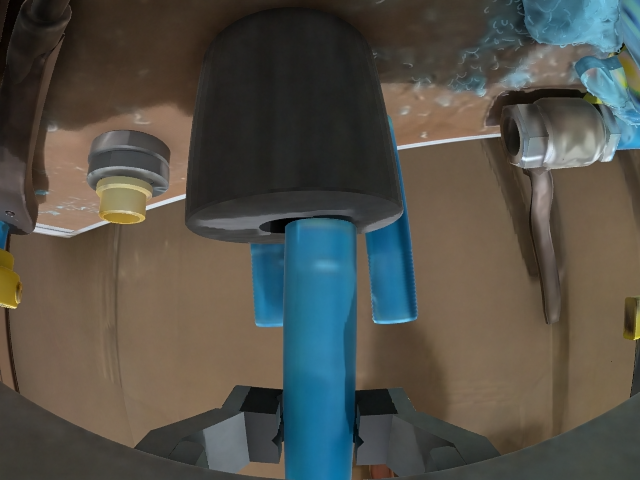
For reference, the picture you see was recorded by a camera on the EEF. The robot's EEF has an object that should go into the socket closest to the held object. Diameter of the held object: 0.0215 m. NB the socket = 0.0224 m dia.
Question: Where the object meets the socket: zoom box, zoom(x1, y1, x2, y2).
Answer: zoom(120, 120, 480, 480)
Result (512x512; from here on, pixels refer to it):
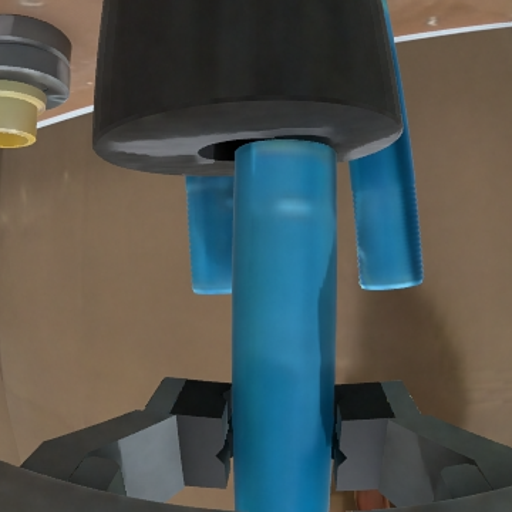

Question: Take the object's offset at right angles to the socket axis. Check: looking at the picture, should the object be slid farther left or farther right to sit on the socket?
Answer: Farther left

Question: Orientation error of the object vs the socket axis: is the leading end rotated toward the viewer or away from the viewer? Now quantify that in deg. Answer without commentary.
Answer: away, 1°

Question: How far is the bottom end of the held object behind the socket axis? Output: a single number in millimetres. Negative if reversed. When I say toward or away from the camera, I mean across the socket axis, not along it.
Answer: -2.9

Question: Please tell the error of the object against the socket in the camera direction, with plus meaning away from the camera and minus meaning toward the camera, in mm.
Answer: -2.9 mm

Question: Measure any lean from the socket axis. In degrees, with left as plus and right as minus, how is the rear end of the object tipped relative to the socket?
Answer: +5°
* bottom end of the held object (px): (285, 152)
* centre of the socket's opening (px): (248, 151)
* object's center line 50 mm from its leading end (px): (283, 385)
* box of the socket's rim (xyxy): [197, 138, 299, 161]
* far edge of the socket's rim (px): (251, 160)
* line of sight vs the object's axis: 77°
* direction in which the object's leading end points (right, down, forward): [0.01, -0.98, 0.19]
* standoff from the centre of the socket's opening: 1.4 mm
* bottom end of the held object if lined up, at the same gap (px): (248, 157)
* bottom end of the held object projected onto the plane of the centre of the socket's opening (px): (285, 145)
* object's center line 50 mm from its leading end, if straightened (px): (303, 383)
